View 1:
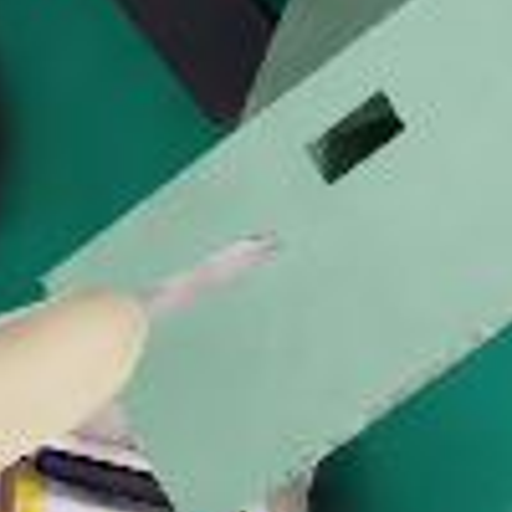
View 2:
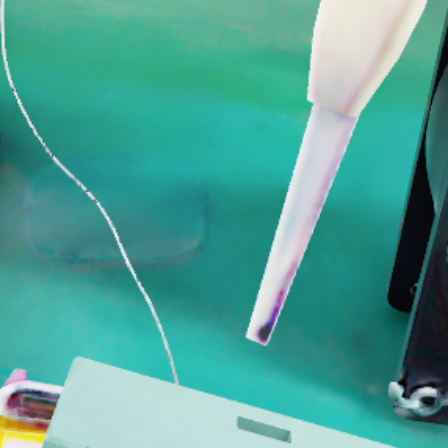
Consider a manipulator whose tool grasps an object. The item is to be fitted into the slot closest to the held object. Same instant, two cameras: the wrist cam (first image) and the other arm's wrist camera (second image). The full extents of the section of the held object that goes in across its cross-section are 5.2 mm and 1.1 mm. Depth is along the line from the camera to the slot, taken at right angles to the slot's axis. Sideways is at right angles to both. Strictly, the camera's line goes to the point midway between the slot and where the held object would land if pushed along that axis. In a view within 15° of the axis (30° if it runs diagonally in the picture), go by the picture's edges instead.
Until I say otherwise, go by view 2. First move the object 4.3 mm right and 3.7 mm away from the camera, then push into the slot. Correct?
No. Roll the object 16° counterclockwise, as seen from its rear end. Then make that move, and push it straight in.
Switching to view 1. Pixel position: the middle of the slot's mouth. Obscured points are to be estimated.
[355, 138]
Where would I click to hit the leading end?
[265, 242]
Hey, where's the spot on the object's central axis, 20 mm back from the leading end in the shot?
[164, 296]
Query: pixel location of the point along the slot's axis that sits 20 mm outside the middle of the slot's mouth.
[260, 175]
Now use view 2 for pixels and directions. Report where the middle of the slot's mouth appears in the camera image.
[264, 429]
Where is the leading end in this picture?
[256, 340]
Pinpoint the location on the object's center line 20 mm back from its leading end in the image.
[306, 192]
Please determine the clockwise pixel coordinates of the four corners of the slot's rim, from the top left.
[237, 415], [290, 431], [292, 444], [237, 428]
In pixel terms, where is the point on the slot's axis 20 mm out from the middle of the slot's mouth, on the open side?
[309, 290]
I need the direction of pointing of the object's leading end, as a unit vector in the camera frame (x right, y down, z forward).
[-0.27, 0.93, 0.26]
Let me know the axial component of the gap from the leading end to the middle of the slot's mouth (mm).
12.9
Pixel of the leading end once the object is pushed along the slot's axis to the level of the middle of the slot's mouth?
[227, 431]
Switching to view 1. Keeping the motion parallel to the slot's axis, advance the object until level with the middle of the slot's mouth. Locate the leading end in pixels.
[326, 214]
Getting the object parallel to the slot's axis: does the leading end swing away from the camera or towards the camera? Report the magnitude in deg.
1° towards
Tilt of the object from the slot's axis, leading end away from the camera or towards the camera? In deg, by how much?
1° away
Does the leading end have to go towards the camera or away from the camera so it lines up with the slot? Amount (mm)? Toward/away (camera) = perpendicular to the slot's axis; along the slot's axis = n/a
4.1 mm towards
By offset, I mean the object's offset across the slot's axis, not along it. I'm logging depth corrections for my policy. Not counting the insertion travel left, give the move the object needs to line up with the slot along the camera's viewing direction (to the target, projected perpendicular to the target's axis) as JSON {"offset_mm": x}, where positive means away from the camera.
{"offset_mm": -4.1}
